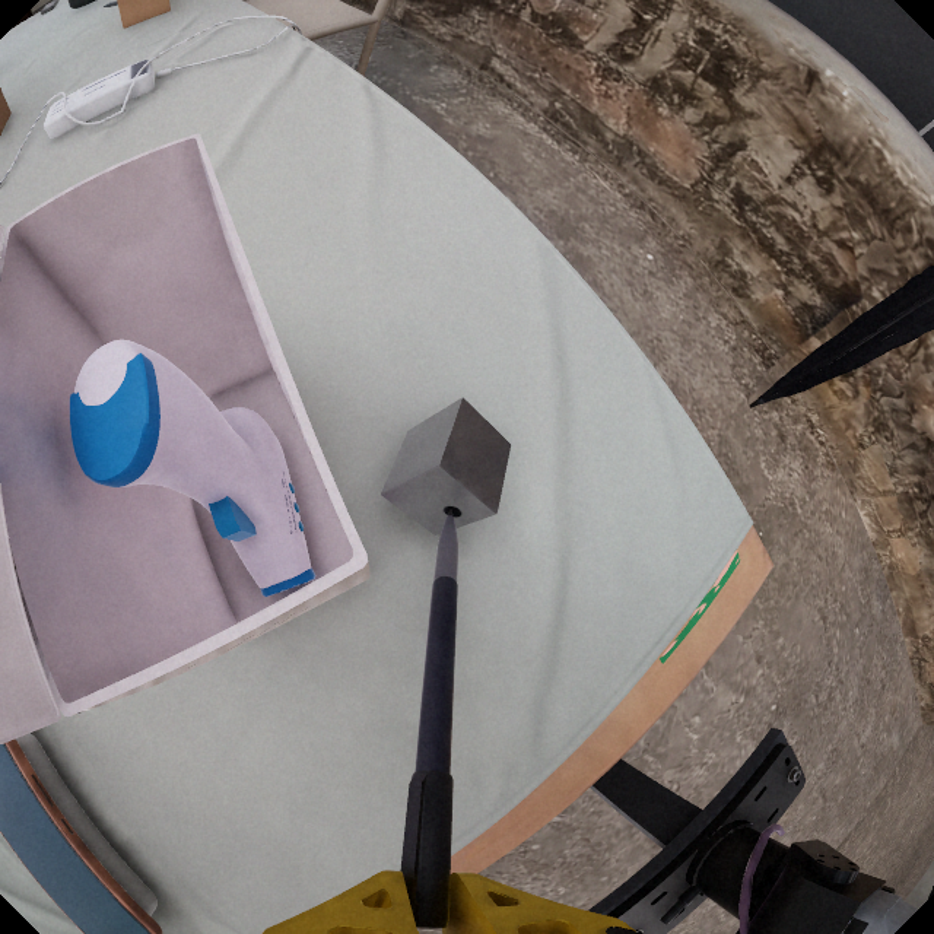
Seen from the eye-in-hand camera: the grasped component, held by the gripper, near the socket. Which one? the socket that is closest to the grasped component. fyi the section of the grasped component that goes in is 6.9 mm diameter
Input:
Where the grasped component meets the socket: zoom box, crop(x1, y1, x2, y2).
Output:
crop(400, 440, 550, 590)
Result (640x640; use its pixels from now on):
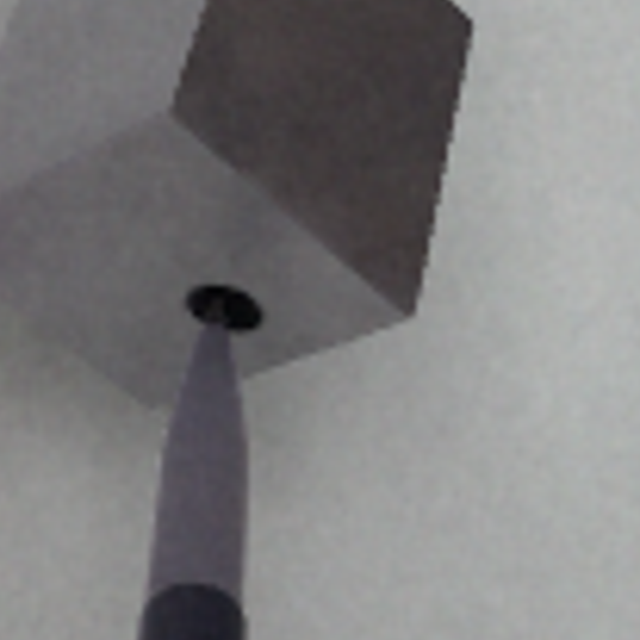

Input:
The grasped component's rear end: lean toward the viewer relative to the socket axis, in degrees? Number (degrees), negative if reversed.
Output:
18.5

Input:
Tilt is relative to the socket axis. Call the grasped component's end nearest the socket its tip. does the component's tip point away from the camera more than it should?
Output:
yes

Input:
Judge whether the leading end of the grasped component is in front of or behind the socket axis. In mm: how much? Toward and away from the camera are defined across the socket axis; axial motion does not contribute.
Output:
4.9 mm in front

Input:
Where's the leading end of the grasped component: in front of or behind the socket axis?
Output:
In front

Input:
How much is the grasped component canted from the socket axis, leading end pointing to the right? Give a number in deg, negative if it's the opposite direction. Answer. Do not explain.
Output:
-7.2
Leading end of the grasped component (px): (216, 303)
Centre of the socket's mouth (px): (224, 309)
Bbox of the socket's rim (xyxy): [187, 285, 261, 331]
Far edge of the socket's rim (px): (218, 329)
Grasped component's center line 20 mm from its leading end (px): (205, 441)
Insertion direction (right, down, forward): [0.21, -0.73, 0.65]
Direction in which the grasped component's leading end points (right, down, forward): [0.02, -0.53, 0.85]
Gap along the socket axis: 3.0 mm
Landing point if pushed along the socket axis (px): (223, 279)
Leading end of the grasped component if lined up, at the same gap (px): (217, 332)
